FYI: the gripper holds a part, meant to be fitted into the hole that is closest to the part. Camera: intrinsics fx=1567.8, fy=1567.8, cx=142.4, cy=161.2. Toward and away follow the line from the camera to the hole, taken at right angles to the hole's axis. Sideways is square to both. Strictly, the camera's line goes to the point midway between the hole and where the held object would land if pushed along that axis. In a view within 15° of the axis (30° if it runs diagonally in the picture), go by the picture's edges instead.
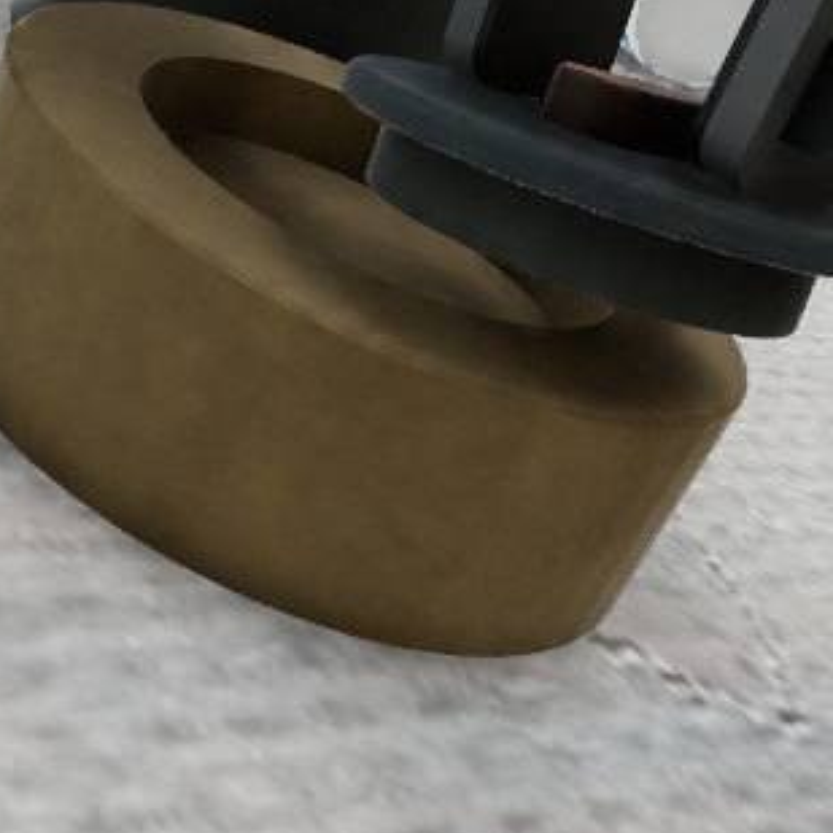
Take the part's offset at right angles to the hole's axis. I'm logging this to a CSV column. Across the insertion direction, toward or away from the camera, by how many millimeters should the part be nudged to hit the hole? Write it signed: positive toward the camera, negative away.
-18.5
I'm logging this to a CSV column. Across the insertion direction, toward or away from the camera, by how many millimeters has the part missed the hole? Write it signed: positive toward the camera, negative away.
18.5
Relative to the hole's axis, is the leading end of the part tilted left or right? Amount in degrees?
right, 8°
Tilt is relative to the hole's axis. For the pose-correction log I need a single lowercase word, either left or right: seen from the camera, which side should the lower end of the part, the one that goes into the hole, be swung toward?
left
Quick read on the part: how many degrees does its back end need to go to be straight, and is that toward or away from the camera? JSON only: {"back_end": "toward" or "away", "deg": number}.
{"back_end": "toward", "deg": 7}
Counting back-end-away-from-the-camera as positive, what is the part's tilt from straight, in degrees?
7 degrees
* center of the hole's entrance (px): [378, 179]
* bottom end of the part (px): [572, 248]
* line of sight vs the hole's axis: 73°
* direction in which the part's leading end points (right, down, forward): [-0.29, 0.93, 0.20]
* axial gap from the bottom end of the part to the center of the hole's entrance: 8.9 mm
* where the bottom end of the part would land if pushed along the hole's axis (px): [535, 314]
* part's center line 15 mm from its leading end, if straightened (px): [638, 132]
